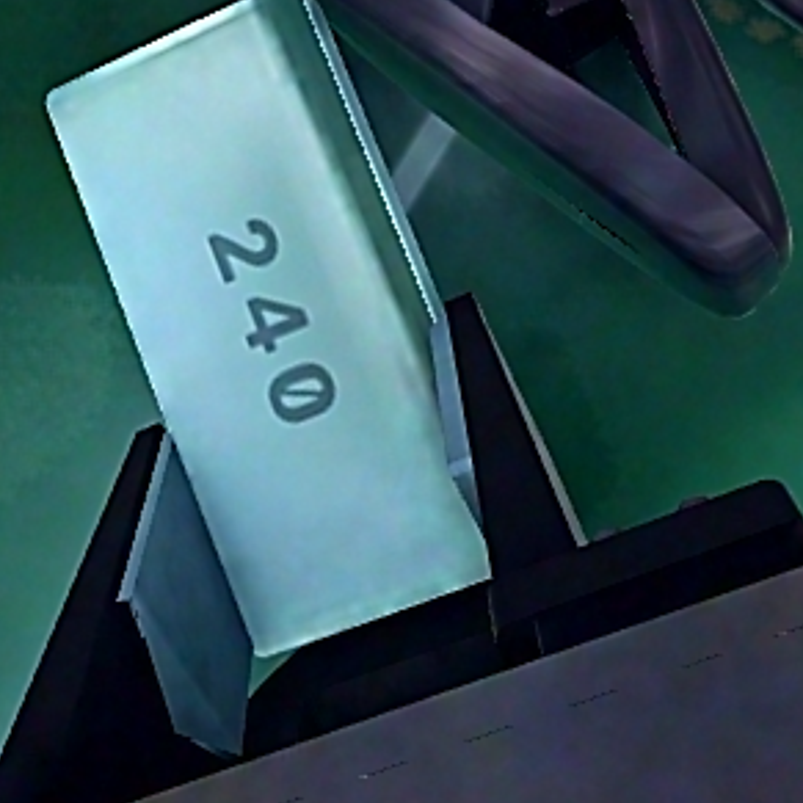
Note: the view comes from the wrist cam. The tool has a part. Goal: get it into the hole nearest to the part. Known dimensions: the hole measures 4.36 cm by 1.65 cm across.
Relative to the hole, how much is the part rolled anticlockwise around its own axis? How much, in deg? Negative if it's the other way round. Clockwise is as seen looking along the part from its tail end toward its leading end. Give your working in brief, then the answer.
Across its leading end, its midline runs from (268, 649) to (537, 552)
Matched to the hole, that would run from (267, 650) to (537, 551)
So it's rolled about 1° clockwise
Answer: -1

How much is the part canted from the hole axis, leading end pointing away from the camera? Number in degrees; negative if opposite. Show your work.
If it were straight, the part would be seen about 67° from end-on
It's seen about 80° from end-on
Its tail end leans 80 - 67 = 13° further from the camera, so its leading end points nearer to the camera
Answer: -13

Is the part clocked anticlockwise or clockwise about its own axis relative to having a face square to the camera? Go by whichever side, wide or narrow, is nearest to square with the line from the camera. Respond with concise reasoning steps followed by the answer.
Across its leading end, its midline runs from (268, 649) to (537, 552)
Square to the camera, that would run from (263, 658) to (535, 546)
So it's rolled about 13° clockwise
Answer: clockwise

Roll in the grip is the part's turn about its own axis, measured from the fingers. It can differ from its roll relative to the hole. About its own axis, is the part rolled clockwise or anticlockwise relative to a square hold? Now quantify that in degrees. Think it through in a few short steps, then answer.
Across its leading end, its midline runs from (268, 649) to (537, 552)
Square in the fingers, that would run from (269, 648) to (537, 553)
So it's rolled about 1° anticlockwise
Answer: 1° anticlockwise

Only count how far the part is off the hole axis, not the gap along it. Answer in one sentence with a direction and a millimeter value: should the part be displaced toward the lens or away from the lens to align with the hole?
It should be displaced 2.7 mm toward the lens.

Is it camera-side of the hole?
No.
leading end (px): (400, 602)
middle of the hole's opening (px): (436, 677)
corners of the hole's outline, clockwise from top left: (305, 695), (572, 601), (586, 657), (291, 758)
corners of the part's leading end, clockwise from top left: (281, 634), (539, 541), (535, 565), (254, 665)
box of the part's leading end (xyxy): [254, 541, 539, 665]
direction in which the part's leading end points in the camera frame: [0.37, 0.92, -0.10]
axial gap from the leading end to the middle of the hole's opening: 11.4 mm
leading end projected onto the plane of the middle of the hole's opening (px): (430, 670)
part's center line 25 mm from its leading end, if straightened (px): (331, 449)
